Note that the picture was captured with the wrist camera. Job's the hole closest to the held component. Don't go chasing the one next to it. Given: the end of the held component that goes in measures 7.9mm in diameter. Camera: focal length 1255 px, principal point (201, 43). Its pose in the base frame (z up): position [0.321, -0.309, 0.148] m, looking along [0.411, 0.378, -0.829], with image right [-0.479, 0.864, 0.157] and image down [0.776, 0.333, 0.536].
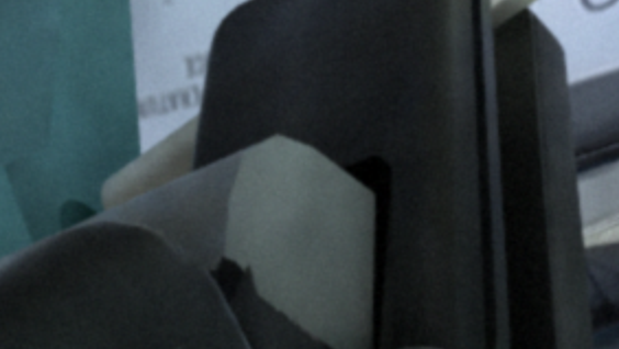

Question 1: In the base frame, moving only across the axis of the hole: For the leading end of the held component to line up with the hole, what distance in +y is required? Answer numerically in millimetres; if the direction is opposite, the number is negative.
-0.1
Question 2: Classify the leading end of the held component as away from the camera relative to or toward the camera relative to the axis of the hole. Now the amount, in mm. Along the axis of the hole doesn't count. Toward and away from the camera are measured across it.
away, 0.4 mm
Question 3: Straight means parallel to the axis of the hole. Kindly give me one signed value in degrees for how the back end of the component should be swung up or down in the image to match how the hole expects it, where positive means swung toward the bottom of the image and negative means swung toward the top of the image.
-3°
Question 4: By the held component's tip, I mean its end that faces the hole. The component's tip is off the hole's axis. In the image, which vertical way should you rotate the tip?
Down
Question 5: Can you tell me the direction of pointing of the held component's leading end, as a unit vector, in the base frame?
[0.93, -0.35, -0.09]
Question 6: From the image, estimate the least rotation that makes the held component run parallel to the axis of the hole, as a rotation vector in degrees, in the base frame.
[-2, -5, 0]
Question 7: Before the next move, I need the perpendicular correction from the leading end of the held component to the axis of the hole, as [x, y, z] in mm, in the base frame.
[-0.1, -0.1, 0.4]
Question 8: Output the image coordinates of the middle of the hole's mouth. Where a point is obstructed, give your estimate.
(98, 245)
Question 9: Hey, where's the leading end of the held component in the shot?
(126, 222)
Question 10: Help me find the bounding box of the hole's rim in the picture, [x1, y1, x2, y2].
[59, 200, 136, 292]
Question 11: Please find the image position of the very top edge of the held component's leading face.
(100, 184)
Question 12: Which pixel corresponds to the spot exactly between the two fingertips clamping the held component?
(381, 26)
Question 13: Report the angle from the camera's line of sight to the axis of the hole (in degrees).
66°
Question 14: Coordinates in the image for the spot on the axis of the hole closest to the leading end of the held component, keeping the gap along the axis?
(125, 224)
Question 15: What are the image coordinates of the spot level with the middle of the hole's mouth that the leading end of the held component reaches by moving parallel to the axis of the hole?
(99, 243)
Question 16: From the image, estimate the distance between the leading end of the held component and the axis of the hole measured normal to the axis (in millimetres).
0.4 mm
